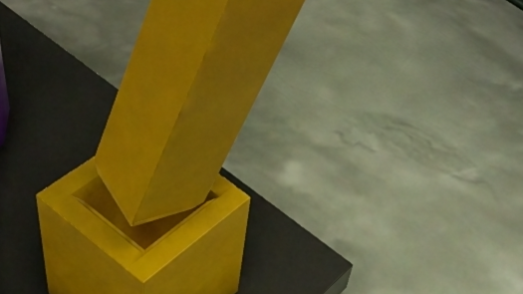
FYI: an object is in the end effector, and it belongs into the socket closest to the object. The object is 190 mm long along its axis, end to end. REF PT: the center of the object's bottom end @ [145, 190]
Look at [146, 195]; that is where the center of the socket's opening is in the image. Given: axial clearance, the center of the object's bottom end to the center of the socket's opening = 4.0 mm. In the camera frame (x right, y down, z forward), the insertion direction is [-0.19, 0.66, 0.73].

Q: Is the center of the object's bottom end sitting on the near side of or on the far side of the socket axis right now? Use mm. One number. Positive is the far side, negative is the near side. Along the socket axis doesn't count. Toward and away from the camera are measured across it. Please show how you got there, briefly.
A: Lower end at [145, 190], socket at [146, 195]
Gap along the axis ≈ 4.0 mm
Pushed straight in, it lands at [145, 205]
Its miss has a component of 9.8 px to the near side
Scale that way ≈ 4.47 px/mm
Offset = 9.8 / 4.47 = 2.2 mm
So: -2.2
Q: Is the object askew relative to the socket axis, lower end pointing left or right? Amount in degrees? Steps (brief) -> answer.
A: Lower end at [145, 190]
30 mm back along its center line: [198, 68]
If it were straight, that would be at [146, 61]
The difference has a component of 52.0 px right
At about 6.92 px/mm, that's 52.0 / 6.92 = 7.5 mm
Its top leans asin(7.5 / 30) = 14° that way, so its lower end points left
So: left, 14°
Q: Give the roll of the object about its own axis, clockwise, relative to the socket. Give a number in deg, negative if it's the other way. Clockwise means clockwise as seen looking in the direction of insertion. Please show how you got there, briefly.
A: Across its lower end, its midline runs from [127, 162] to [164, 220]
Matched to the socket, that would run from [119, 165] to [171, 216]
So it's rolled about 15° clockwise
So: 15
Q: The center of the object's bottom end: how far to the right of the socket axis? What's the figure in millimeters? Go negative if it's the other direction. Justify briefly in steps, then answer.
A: Lower end at [145, 190], socket at [146, 195]
Gap along the axis ≈ 4.0 mm
Pushed straight in, it lands at [145, 205]
Its miss has a component of 0.6 px left
Scale that way ≈ 5.91 px/mm
Offset = 0.6 / 5.91 = 0.1 mm
So: -0.1
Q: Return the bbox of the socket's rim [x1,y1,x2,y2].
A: [74, 145, 215, 251]
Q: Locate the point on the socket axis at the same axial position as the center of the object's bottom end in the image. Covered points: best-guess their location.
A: [146, 181]
